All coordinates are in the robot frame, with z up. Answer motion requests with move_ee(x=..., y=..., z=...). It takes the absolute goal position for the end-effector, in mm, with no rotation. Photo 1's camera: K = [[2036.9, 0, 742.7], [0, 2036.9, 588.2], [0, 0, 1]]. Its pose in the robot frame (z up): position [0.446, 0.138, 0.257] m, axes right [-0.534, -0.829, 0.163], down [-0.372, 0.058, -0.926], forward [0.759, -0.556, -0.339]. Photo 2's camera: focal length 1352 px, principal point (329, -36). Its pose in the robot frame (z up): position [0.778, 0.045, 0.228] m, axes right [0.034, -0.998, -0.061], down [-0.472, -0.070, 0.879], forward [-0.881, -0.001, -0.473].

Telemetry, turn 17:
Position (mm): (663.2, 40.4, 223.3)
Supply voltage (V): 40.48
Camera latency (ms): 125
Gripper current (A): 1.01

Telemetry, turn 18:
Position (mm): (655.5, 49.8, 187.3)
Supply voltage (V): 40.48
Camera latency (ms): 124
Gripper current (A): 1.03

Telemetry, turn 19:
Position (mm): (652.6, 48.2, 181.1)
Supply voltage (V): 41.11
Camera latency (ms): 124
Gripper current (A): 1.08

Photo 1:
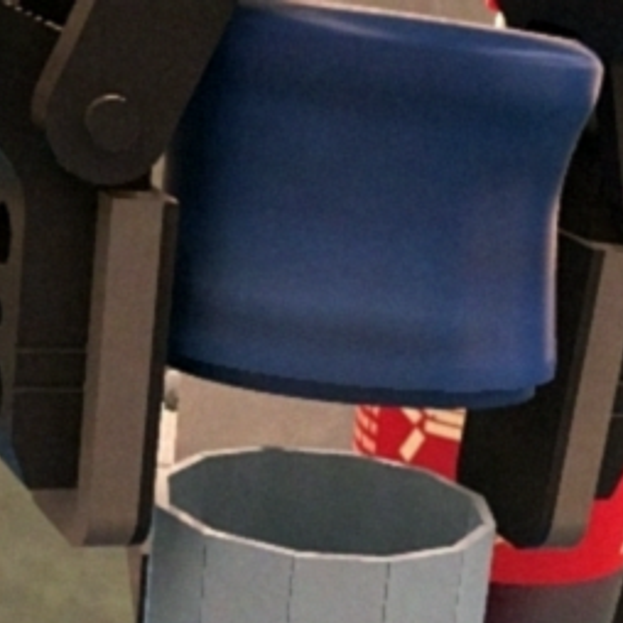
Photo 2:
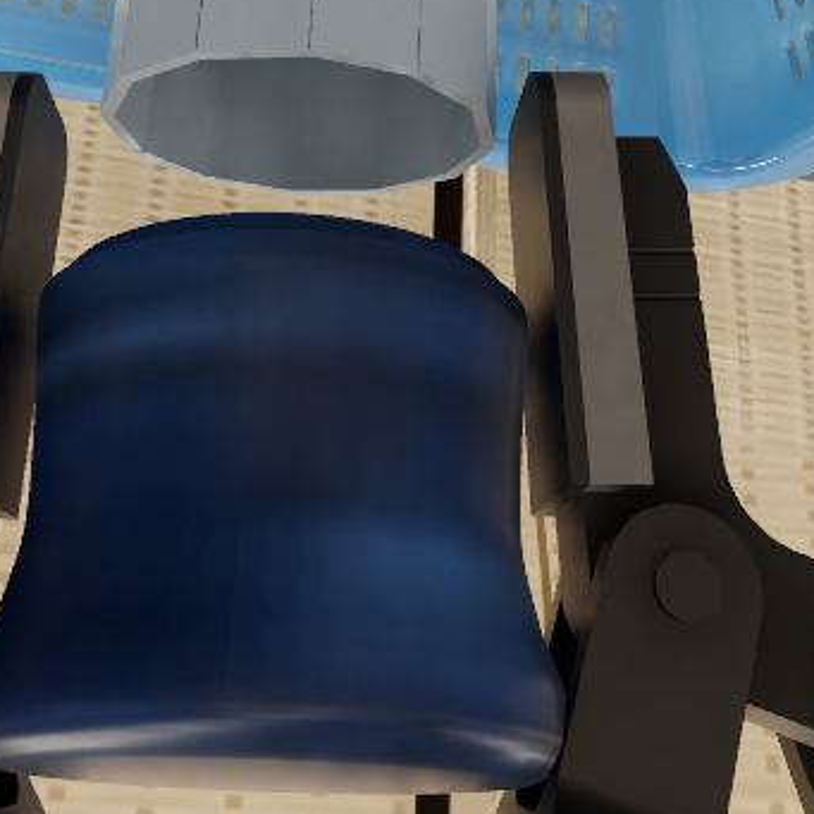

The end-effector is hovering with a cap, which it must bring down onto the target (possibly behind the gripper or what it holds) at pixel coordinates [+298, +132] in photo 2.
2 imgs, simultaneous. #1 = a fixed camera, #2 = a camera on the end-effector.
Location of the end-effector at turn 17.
(663.2, 40.4, 223.3)
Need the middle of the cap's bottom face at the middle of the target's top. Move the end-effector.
move_ee(x=655.3, y=48.1, z=165.1)
